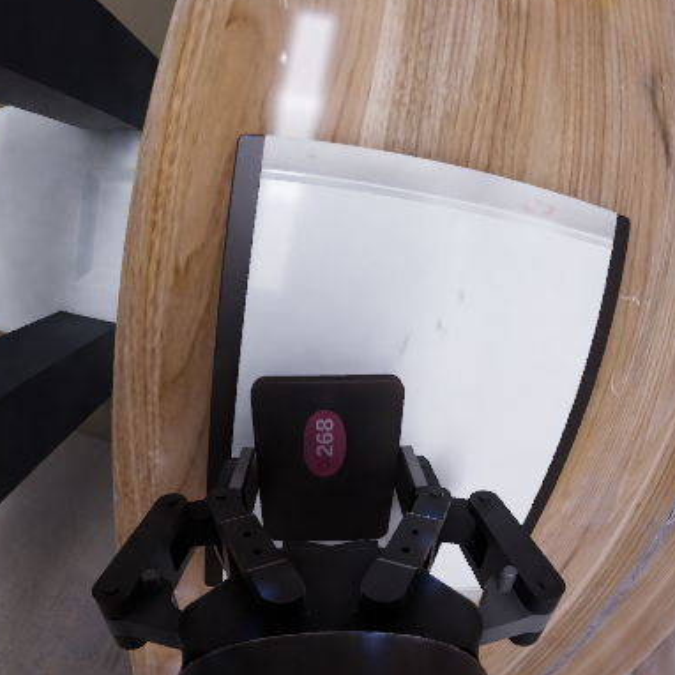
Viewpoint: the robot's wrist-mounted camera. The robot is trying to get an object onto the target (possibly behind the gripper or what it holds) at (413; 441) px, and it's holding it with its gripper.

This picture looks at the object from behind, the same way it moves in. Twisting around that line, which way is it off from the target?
Counterclockwise.
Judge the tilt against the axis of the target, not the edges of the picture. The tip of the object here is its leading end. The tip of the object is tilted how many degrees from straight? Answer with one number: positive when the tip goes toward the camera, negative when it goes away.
+3.4°
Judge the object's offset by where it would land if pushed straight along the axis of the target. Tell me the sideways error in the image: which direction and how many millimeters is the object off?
Left, 45.2 mm
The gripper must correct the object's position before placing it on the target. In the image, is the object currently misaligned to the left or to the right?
To the left
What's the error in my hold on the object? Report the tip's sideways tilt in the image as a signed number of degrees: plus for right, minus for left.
1.5°
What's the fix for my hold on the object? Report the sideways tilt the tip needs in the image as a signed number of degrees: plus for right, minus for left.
-1.5°
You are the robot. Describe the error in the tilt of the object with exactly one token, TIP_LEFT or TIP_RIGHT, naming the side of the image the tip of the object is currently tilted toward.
TIP_RIGHT
